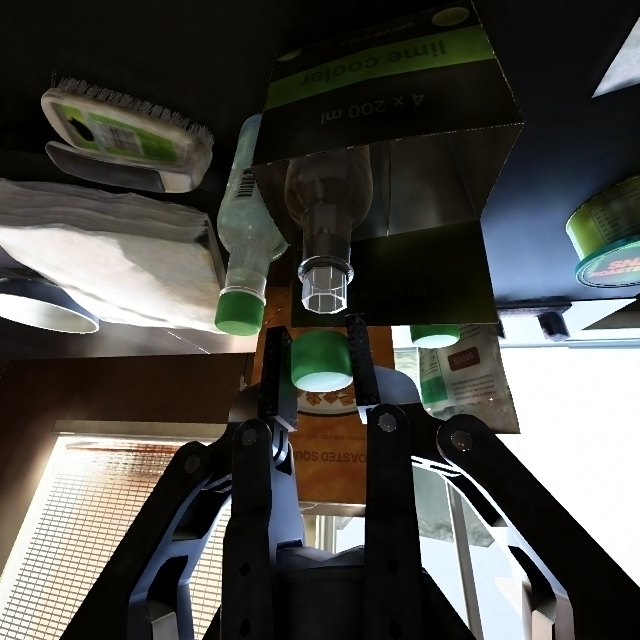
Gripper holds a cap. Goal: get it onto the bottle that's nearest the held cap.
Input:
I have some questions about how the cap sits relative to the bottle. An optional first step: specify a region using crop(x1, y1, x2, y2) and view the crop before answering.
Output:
crop(250, 270, 420, 440)
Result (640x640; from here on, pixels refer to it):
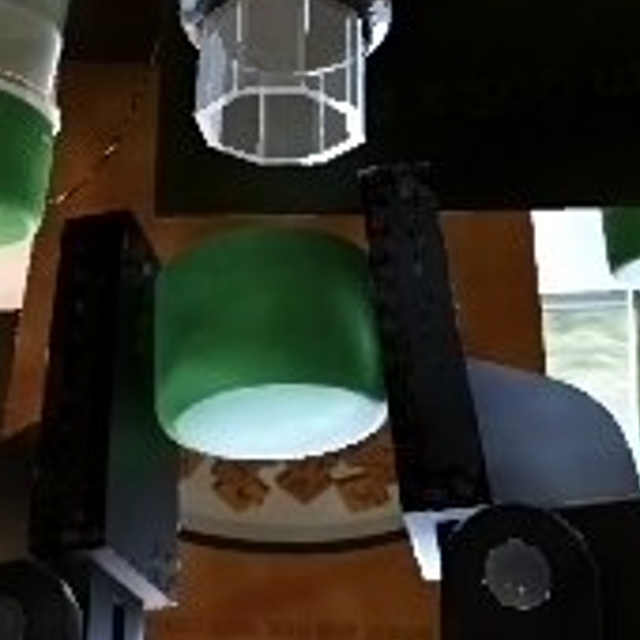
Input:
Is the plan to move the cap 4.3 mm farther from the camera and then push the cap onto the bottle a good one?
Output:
No. That move goes the wrong way. Swing the cap's rear end 5° left and 10° farther from the camera, pivoting on its leading end. Shift the cap 4.3 mm closer to the camera. Then slide it straight on.
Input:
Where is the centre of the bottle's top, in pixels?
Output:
x=280, y=128
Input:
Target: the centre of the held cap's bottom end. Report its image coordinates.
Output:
x=267, y=283
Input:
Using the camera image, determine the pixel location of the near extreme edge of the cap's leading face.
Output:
x=266, y=224
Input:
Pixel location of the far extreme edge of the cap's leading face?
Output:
x=267, y=332
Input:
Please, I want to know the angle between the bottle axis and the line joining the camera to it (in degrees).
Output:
62
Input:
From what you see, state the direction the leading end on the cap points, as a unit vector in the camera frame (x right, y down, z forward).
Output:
[-0.05, -0.83, 0.56]
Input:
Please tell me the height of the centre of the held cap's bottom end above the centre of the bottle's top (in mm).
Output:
18.1
